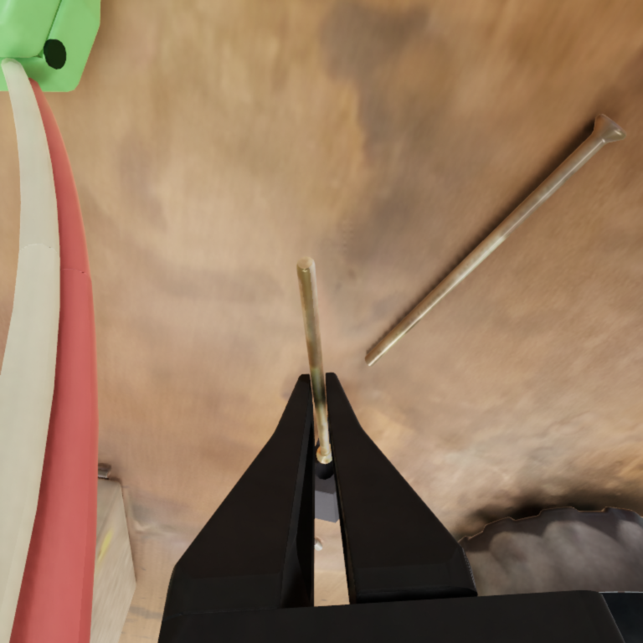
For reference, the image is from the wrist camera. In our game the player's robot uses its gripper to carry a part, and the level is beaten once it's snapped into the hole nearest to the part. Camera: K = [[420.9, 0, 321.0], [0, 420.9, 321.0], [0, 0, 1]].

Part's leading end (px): [325, 454]
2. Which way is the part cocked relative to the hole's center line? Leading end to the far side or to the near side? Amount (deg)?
Far side, 13 deg
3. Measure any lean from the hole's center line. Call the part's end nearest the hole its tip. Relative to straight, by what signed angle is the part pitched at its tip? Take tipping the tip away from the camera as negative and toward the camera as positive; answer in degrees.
-13°
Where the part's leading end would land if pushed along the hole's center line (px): [326, 461]
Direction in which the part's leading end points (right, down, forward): [0.04, 0.58, 0.81]
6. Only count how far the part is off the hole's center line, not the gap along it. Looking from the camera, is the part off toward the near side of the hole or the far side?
Far side
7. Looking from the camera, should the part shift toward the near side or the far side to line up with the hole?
Near side
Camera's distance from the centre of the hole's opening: 20.2 cm
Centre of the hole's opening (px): [325, 469]
